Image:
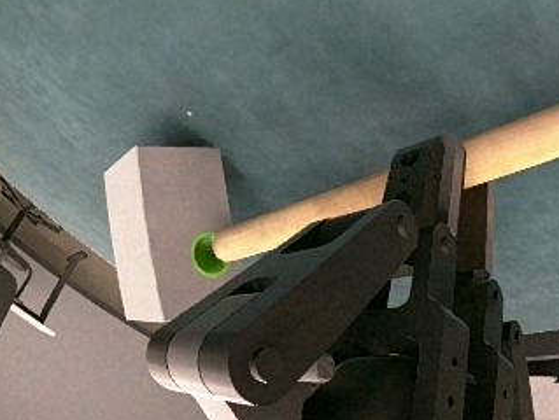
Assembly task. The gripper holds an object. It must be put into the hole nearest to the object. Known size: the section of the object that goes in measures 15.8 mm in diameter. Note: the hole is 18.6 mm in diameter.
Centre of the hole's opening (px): (211, 254)
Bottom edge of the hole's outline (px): (216, 273)
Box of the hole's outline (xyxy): [194, 235, 227, 273]
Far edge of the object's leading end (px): (232, 244)
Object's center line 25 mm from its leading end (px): (255, 237)
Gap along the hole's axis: 2.5 mm
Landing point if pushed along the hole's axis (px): (219, 247)

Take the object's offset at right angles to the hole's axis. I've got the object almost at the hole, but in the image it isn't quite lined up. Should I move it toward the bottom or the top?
bottom

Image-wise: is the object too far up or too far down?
Too far up

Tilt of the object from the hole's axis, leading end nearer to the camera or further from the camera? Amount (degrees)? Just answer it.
Nearer, 8°

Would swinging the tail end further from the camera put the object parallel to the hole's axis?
No

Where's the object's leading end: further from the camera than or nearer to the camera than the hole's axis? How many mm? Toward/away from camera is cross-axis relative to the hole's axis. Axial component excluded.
Further, 5.6 mm

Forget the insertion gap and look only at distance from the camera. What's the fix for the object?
Move it toward the camera.

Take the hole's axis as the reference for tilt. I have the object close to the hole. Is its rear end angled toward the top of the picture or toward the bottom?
Top
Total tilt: 9°
